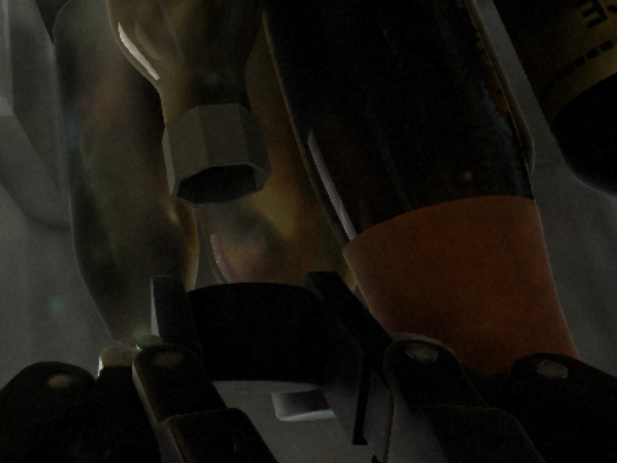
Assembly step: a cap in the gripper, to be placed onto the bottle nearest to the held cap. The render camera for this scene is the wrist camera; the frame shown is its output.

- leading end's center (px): [249, 296]
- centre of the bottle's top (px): [219, 185]
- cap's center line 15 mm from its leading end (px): [252, 364]
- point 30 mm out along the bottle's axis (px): [243, 301]
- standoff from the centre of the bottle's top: 30.0 mm
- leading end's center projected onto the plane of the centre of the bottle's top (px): [225, 178]
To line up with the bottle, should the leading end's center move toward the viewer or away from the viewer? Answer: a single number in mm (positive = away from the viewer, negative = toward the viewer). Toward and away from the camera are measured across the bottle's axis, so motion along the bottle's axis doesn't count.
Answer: 3.6
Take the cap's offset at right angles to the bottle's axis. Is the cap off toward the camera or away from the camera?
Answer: toward the camera
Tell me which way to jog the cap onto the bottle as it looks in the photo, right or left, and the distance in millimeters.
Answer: Left, 1.6 millimeters
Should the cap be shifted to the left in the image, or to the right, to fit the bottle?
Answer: It should be shifted to the left.
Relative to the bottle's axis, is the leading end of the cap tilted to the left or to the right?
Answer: right
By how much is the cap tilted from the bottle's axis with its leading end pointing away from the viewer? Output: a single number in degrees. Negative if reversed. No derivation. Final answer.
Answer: -3.0
